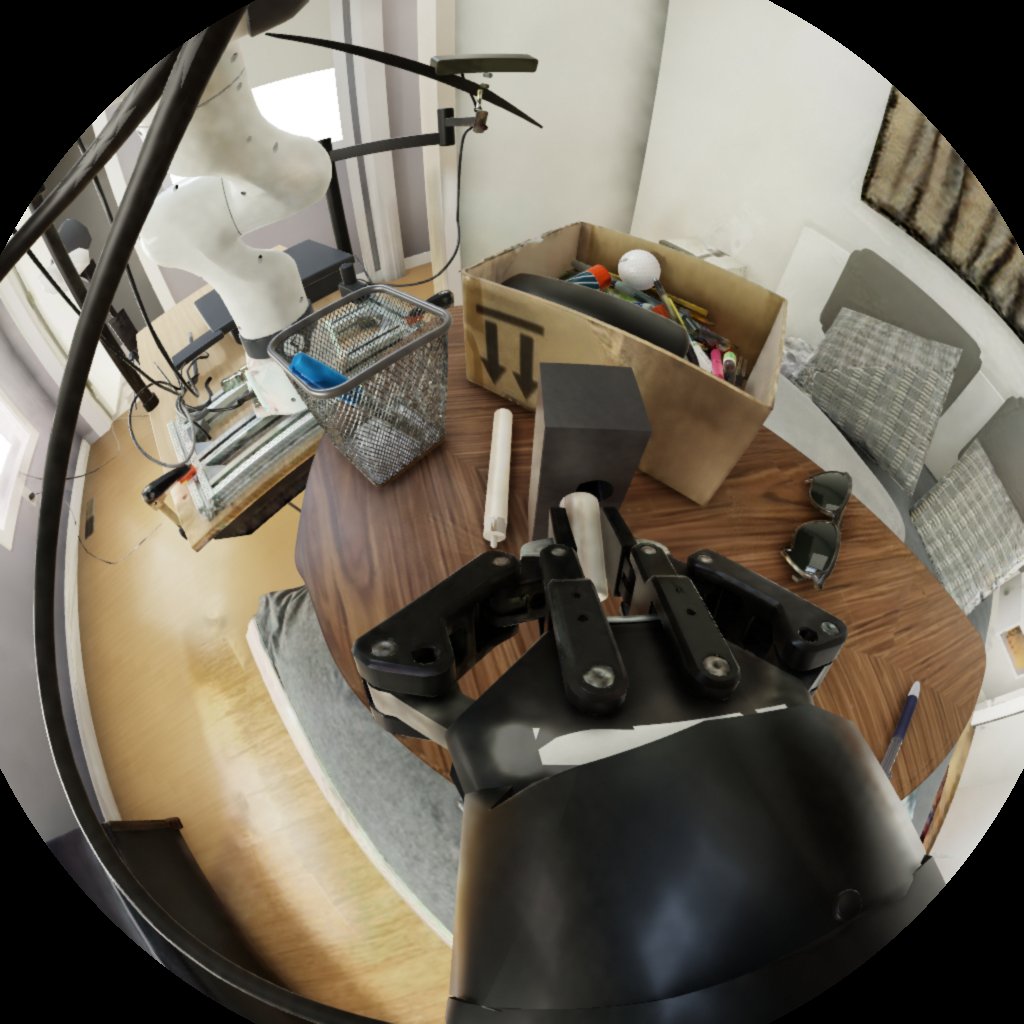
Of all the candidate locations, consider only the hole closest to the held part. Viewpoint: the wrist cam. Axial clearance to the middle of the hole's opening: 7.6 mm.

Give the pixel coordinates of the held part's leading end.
(578, 501)
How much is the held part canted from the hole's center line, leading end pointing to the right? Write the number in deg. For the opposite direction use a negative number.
0
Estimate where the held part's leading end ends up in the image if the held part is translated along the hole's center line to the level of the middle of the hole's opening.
(576, 487)
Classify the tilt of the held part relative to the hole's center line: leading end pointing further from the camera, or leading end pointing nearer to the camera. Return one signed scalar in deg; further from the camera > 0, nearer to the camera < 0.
-1
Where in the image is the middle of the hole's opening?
(593, 491)
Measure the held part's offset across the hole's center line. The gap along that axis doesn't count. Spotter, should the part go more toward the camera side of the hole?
No
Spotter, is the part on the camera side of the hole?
Yes
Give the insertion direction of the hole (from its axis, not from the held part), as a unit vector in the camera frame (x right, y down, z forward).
[0.00, -0.85, 0.53]
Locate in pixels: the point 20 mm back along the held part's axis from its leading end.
(581, 541)
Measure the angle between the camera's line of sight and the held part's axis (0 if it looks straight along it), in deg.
58°
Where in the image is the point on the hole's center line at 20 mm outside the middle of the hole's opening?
(598, 528)
